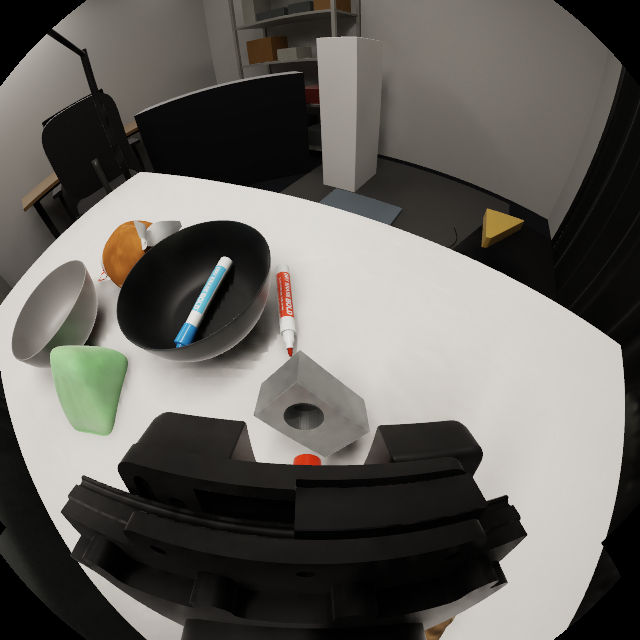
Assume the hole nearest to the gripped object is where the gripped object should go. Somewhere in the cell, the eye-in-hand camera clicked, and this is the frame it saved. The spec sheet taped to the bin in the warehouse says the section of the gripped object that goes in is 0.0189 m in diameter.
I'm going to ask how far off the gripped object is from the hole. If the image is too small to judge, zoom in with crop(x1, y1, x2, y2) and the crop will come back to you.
crop(250, 370, 350, 470)
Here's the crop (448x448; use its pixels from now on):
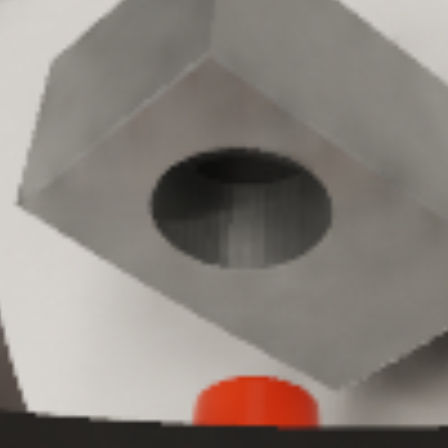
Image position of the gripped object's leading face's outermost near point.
[259, 374]
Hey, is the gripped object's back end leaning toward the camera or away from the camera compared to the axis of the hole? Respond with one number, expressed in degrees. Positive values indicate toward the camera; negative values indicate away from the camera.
0
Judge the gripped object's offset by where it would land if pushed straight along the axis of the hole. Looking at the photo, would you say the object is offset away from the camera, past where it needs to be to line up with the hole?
Yes
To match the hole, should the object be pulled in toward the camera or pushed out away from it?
Pulled in
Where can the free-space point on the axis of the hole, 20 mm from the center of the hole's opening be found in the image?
[234, 326]
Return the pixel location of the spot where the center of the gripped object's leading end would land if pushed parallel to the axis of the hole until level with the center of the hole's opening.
[261, 285]
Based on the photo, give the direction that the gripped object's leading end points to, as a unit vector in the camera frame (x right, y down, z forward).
[0.00, -0.46, 0.89]
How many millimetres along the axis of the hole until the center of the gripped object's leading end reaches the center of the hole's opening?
21.9 mm
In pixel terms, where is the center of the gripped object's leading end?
[257, 409]
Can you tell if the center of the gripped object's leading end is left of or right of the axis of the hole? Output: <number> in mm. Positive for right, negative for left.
+3.3
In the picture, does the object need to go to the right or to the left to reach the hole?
It needs to go to the left.
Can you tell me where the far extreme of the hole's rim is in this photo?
[238, 269]
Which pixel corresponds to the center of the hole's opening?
[241, 211]
